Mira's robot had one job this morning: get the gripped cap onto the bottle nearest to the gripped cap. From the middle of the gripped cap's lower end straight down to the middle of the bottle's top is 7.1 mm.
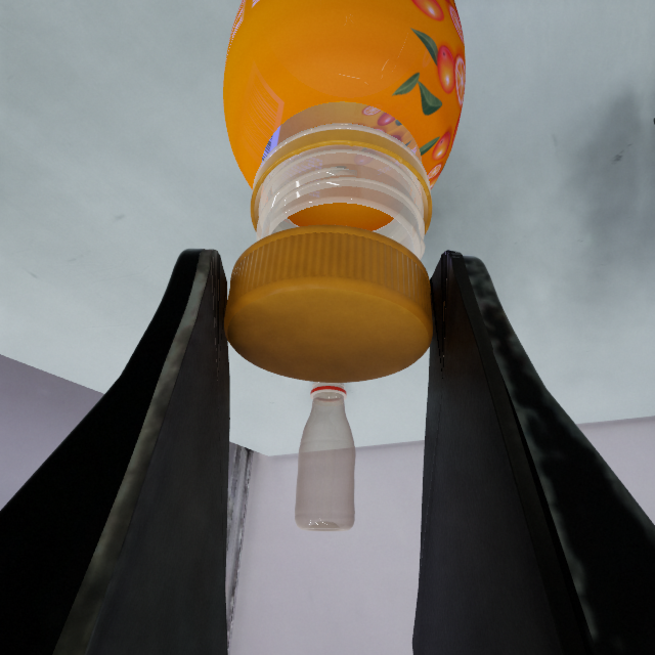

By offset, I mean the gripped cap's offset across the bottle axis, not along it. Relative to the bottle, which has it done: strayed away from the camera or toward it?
away
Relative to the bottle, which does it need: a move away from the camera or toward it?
toward
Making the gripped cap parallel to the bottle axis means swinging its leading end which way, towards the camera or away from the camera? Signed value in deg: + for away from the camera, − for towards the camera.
1
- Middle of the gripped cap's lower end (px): (329, 294)
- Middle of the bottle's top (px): (339, 260)
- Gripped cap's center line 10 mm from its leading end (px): (327, 337)
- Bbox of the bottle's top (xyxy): [259, 197, 421, 305]
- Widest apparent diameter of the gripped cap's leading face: 198 px
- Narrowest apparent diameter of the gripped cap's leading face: 115 px
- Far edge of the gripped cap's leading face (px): (330, 340)
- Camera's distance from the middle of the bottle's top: 8.4 cm
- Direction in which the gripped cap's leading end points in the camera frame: [0.04, -0.87, 0.50]
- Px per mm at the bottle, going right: 4.8
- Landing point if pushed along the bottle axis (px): (330, 267)
